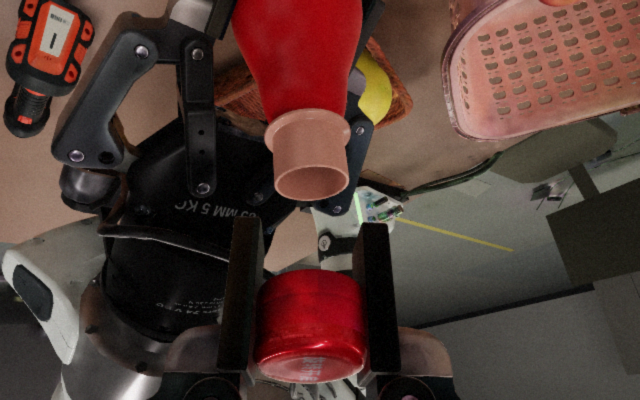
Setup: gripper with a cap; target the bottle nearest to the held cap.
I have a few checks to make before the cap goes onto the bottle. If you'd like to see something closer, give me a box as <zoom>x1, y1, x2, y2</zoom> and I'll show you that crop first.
<zoom>120, 90, 430, 400</zoom>
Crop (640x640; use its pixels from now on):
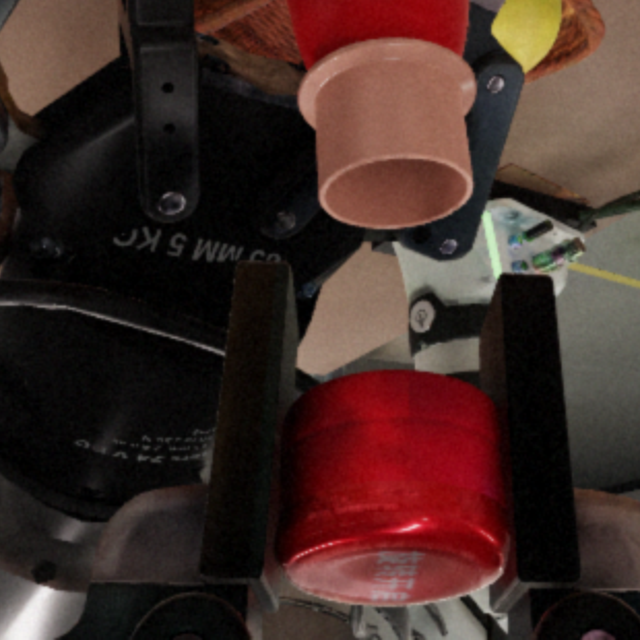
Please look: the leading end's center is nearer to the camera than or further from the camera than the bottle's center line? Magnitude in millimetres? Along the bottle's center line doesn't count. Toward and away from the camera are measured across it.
4 mm nearer
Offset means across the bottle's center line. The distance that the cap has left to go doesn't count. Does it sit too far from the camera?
No.
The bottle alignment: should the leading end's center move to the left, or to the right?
Right
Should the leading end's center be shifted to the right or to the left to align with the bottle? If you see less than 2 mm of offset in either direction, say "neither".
Right
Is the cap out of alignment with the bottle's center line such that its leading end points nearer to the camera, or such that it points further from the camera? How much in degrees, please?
14° further
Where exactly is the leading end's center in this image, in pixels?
(392, 423)
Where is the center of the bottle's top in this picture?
(396, 196)
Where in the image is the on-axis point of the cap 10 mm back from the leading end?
(393, 498)
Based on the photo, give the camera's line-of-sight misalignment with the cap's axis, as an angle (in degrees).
63
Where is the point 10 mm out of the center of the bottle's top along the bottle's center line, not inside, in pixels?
(401, 255)
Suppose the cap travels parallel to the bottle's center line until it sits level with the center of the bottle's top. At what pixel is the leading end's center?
(377, 184)
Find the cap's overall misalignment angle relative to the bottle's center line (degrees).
14
